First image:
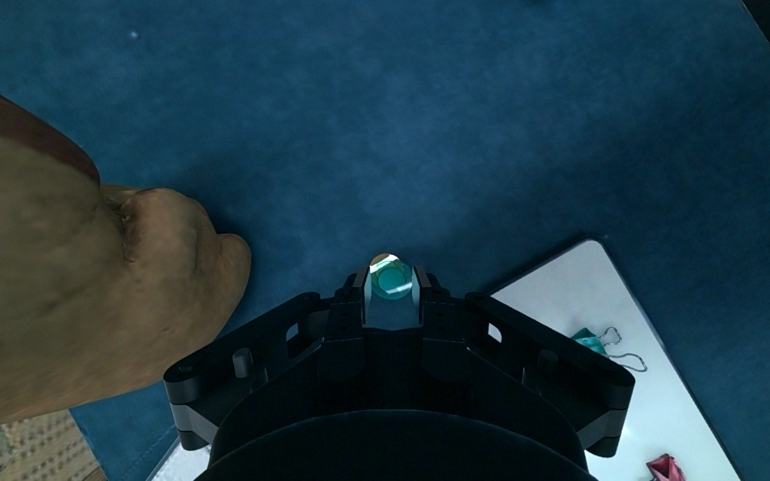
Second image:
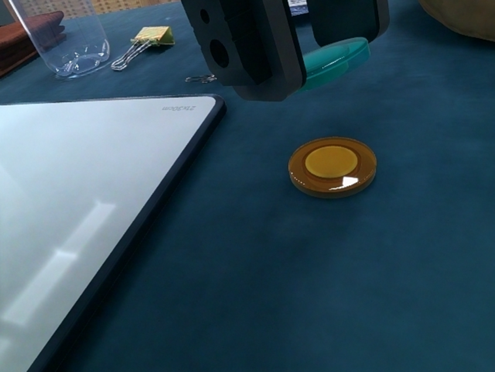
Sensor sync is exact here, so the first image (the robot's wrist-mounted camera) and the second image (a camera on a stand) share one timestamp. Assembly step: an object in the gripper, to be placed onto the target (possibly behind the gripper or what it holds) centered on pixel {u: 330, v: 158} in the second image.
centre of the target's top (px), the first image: [386, 271]
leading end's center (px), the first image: [391, 277]
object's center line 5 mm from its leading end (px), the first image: [391, 281]
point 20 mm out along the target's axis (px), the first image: [385, 275]
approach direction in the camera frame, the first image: [0.03, -0.01, 1.00]
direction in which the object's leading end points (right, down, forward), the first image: [0.02, -0.32, 0.95]
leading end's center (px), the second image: [317, 78]
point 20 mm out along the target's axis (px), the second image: [328, 108]
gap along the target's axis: 32.0 mm
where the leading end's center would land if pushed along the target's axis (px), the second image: [322, 165]
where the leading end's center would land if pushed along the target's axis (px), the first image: [391, 271]

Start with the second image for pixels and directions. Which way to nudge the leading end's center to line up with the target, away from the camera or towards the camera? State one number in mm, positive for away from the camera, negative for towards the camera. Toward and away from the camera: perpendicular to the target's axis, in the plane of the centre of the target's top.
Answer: 3.6

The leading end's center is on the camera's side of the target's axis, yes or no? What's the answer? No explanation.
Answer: yes

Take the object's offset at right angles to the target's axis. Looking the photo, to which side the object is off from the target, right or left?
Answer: Left

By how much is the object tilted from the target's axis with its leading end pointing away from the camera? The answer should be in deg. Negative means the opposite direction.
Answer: -11

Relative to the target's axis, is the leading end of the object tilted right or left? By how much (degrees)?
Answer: right, 14°

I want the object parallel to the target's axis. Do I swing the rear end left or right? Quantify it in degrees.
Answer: right, 14°
